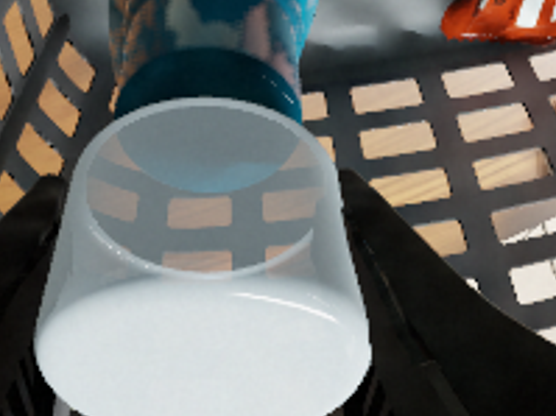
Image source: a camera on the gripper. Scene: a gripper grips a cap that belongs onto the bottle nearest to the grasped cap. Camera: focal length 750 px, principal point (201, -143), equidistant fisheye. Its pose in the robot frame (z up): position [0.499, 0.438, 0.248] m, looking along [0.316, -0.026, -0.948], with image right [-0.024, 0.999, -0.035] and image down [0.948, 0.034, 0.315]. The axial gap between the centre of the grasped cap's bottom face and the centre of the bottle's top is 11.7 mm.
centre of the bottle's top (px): (208, 130)
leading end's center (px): (205, 198)
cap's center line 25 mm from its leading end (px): (202, 364)
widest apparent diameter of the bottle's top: 189 px
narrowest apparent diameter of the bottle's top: 144 px
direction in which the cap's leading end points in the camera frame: [0.02, -0.32, 0.95]
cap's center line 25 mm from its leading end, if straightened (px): (197, 363)
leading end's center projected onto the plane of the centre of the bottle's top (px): (208, 139)
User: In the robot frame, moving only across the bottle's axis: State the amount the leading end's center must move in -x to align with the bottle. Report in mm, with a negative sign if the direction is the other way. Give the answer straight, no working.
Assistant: +1.5
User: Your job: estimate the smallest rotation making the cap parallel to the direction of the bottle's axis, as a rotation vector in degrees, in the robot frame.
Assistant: [1, 0, 0]
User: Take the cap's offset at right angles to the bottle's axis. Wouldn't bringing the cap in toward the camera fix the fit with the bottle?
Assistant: Yes
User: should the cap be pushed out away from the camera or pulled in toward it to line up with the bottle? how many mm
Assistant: pulled in toward the camera, 1.5 mm
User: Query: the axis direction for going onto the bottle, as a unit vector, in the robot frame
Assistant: [0.00, 0.00, -1.00]
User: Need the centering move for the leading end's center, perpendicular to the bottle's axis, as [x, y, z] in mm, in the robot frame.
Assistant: [-1.5, -0.1, 0.0]
